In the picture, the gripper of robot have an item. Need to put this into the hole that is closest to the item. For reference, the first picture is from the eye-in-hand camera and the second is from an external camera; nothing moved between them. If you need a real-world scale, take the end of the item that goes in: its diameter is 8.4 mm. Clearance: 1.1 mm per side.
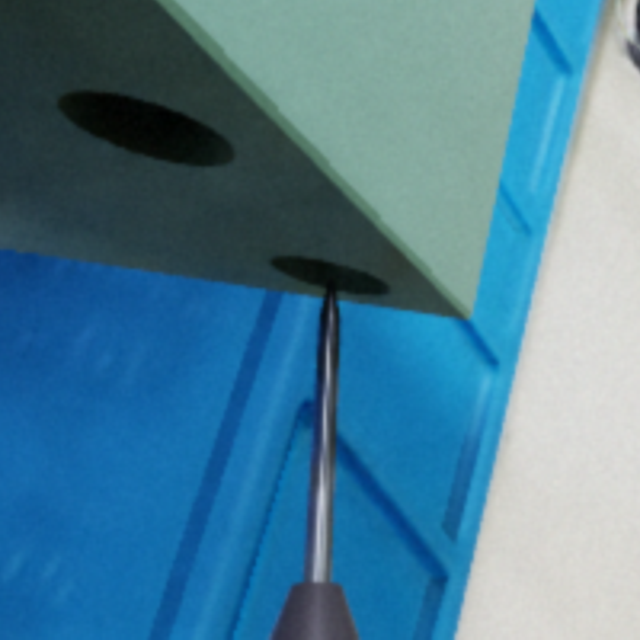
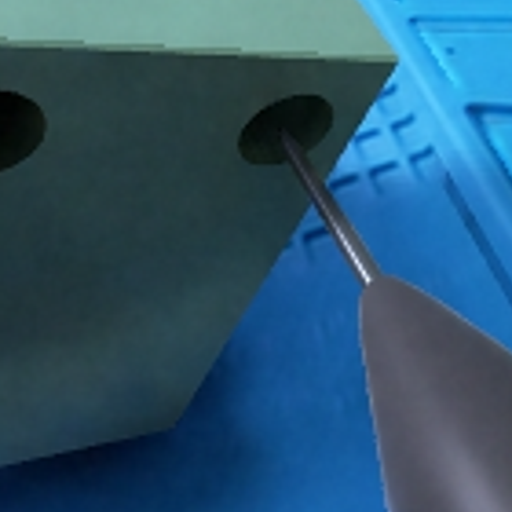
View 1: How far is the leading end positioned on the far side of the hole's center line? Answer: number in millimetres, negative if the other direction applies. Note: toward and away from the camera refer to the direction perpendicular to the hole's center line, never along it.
-1.7
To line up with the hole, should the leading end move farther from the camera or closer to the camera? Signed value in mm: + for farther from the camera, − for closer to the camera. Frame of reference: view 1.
+1.7
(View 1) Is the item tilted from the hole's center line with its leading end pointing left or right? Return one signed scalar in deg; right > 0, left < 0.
-11
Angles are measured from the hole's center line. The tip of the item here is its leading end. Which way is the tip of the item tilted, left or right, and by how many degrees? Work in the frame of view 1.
Left, 11 degrees
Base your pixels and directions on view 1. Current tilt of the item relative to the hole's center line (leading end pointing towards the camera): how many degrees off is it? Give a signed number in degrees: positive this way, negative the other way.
-16
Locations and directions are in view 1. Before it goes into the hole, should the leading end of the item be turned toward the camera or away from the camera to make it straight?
toward
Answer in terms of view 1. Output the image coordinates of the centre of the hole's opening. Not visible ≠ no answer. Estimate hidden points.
(330, 276)
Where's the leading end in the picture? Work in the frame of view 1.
(331, 281)
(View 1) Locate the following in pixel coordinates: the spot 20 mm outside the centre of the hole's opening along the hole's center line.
(267, 524)
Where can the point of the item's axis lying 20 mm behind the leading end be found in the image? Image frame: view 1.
(319, 533)
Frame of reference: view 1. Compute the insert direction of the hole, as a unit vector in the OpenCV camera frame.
[0.21, -0.91, 0.37]
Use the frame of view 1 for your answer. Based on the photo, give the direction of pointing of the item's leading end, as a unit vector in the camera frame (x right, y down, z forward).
[-0.02, -0.81, 0.58]
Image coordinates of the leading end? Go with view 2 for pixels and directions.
(280, 131)
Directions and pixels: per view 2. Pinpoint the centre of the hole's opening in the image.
(286, 131)
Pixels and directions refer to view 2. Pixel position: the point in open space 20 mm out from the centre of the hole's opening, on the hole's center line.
(376, 306)
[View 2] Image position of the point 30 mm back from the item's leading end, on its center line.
(423, 361)
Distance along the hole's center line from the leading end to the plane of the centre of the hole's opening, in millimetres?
0.7 mm
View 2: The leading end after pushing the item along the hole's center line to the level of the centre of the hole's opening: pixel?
(277, 125)
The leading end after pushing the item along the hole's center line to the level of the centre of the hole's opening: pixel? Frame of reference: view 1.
(333, 273)
